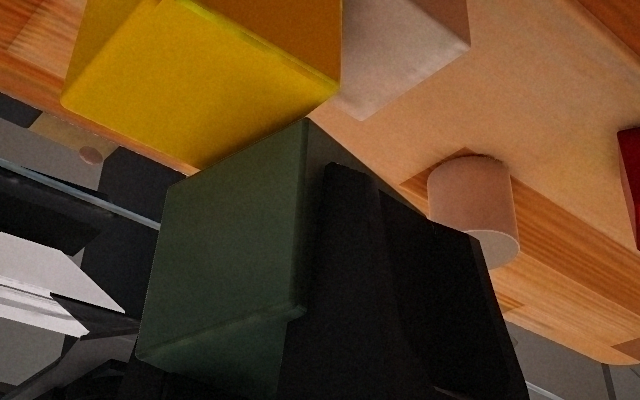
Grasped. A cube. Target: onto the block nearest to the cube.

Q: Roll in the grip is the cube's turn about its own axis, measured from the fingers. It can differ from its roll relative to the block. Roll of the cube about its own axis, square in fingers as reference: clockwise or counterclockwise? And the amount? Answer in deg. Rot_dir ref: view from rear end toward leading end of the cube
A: clockwise, 9°

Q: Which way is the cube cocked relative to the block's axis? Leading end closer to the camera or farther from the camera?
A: farther

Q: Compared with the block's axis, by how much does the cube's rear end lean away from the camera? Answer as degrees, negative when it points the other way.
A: -2

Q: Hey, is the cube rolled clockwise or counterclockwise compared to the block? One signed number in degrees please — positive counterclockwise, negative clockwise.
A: -10

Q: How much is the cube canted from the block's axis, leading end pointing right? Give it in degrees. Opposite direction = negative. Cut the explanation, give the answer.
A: 2

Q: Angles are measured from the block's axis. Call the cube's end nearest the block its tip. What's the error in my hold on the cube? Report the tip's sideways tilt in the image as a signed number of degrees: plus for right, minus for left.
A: 2°

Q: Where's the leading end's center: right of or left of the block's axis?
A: left

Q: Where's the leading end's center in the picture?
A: [299, 200]

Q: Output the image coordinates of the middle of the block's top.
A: [354, 50]

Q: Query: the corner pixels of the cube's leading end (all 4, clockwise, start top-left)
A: [166, 185], [306, 112], [428, 215], [293, 265]

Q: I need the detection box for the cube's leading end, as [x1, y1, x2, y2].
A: [166, 112, 428, 265]

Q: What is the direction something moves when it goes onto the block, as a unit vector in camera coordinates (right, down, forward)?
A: [0.02, -0.84, 0.55]

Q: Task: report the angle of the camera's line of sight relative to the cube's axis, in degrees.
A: 55°

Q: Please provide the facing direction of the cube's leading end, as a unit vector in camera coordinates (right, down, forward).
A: [0.05, -0.82, 0.57]

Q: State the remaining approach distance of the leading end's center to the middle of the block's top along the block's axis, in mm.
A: 32.8 mm

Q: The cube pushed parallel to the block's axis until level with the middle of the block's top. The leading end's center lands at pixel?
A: [306, 48]

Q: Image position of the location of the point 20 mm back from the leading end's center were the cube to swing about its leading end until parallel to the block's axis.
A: [294, 318]
